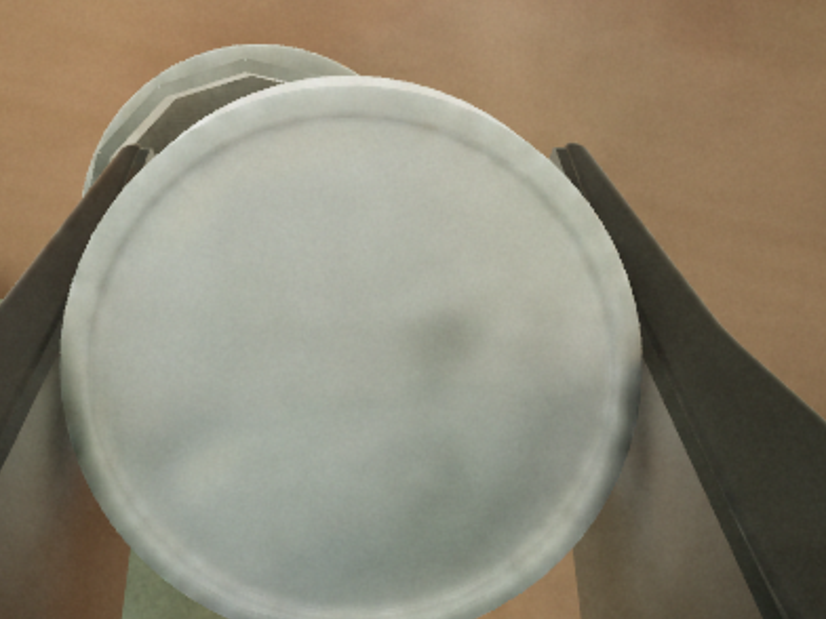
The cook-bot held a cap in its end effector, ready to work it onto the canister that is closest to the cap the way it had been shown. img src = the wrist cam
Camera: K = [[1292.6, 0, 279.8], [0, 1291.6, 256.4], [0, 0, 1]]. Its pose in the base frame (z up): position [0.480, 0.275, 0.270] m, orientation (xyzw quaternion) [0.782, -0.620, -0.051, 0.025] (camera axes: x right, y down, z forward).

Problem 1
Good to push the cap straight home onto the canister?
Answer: Not yet. Tilt the cap's tail end 5 degrees up in the image, pivoting on its leading end. Move the cap 9.8 mm left and 5.6 mm up in the image. Then slide it straight on.
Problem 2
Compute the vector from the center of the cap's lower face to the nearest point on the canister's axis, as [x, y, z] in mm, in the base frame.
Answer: [3.3, 10.9, 0.0]
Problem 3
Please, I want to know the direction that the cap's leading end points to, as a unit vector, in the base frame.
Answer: [0.09, 0.02, -1.00]
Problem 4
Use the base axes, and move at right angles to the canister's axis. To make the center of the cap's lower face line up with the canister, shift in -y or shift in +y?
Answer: +y
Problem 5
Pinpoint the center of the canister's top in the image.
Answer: [251, 233]
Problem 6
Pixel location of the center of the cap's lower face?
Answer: [347, 336]
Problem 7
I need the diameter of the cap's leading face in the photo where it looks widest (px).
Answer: 520 px
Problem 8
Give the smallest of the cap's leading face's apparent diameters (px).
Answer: 499 px
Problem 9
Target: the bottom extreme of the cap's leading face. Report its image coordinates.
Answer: [345, 578]
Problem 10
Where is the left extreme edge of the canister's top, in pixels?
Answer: [80, 233]
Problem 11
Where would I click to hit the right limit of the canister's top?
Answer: [423, 234]
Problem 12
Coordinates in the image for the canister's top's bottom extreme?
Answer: [251, 402]
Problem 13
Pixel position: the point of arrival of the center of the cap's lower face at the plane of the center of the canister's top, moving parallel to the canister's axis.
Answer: [346, 288]
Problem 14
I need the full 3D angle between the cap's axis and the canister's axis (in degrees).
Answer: 5 degrees
